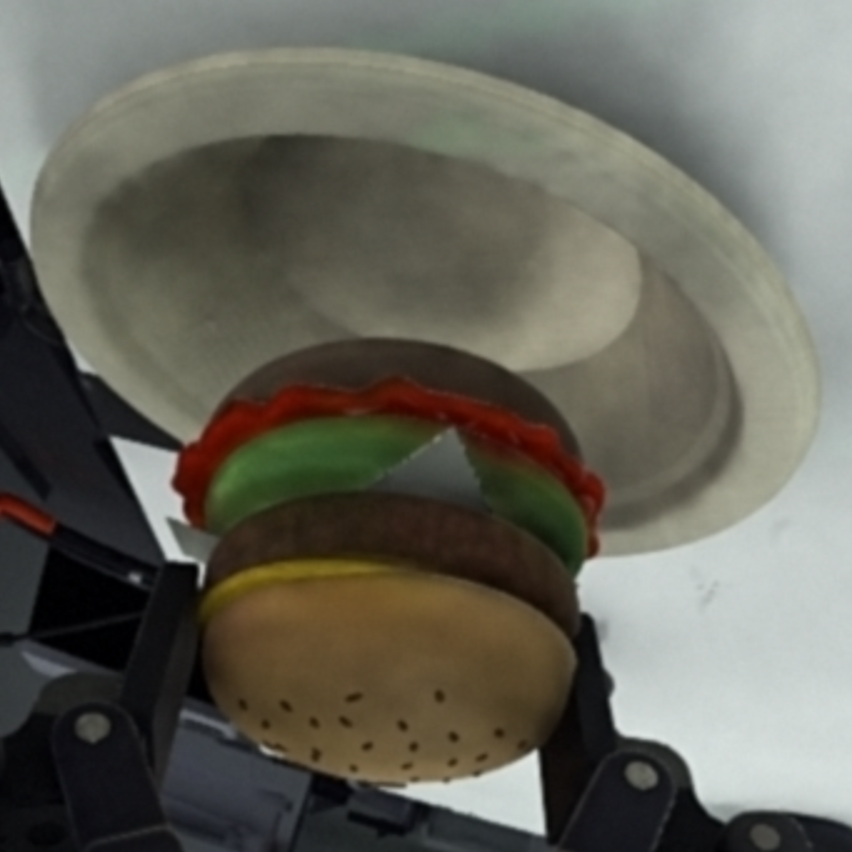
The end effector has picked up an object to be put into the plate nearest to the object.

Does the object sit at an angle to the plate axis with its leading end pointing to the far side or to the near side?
Far side
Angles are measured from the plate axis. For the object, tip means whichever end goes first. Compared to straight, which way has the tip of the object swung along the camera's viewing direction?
Away from the camera
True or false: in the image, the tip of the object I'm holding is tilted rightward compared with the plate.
False
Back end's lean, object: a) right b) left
a
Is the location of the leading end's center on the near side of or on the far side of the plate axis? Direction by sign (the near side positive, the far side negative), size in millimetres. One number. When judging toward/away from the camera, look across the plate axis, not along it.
-8.1
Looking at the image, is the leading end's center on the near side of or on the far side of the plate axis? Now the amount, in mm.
8.1 mm to the far side
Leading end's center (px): x=395, y=454
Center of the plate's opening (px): x=405, y=384
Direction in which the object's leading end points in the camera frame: [0.10, -0.86, 0.50]
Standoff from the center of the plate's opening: 11.5 mm
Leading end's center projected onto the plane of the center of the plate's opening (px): x=410, y=406
